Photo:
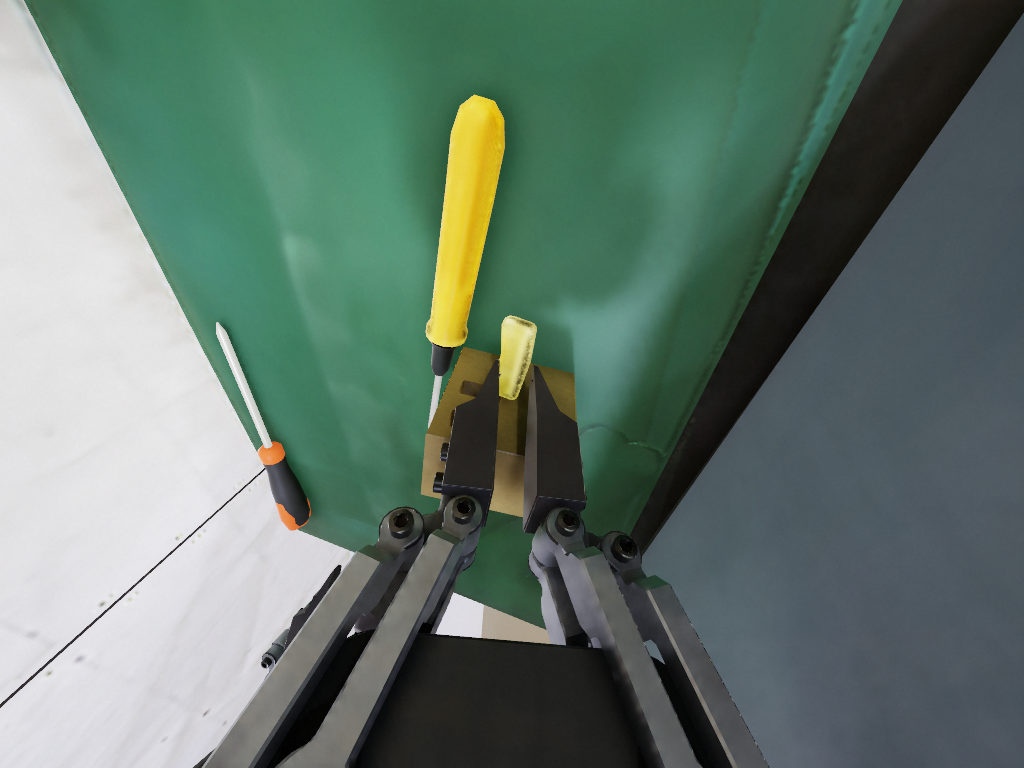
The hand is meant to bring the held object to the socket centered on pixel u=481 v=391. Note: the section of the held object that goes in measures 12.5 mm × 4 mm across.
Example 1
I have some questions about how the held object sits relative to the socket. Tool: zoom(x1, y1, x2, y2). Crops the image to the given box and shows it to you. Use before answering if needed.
zoom(420, 300, 570, 450)
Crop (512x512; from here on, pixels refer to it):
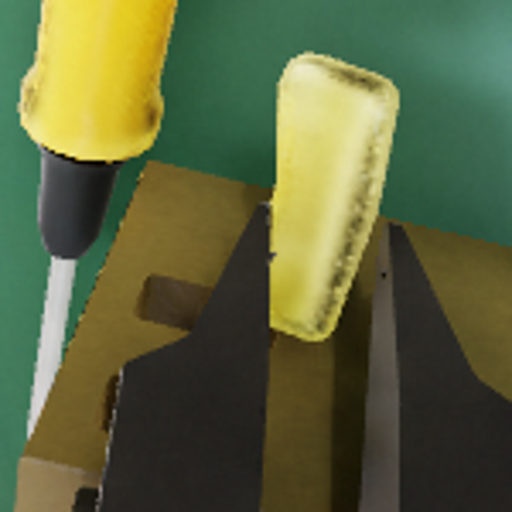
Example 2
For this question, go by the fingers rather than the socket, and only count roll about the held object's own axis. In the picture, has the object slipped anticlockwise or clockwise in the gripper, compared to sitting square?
clockwise
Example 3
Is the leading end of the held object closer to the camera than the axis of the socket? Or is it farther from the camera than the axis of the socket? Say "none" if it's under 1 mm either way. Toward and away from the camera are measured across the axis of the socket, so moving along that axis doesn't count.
none
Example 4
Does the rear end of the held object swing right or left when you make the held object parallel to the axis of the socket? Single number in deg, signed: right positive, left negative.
0.0
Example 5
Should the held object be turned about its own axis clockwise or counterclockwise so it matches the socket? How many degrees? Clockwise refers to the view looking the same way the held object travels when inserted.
7.7° counterclockwise
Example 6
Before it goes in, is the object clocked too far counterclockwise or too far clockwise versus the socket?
clockwise
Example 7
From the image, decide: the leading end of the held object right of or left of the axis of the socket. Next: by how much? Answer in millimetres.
9.5 mm right
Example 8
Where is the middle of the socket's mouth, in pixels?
[210, 311]
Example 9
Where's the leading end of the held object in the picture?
[287, 325]
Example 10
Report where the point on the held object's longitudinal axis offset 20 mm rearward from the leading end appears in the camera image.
[322, 191]
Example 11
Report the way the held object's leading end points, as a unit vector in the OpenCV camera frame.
[-0.21, 0.76, 0.61]
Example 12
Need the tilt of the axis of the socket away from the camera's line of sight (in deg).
50.0
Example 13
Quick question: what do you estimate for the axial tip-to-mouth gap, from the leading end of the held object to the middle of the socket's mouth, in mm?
0.9
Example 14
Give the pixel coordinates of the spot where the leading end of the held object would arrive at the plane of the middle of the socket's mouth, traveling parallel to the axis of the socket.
[285, 330]
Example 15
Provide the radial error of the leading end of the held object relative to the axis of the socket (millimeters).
9.5
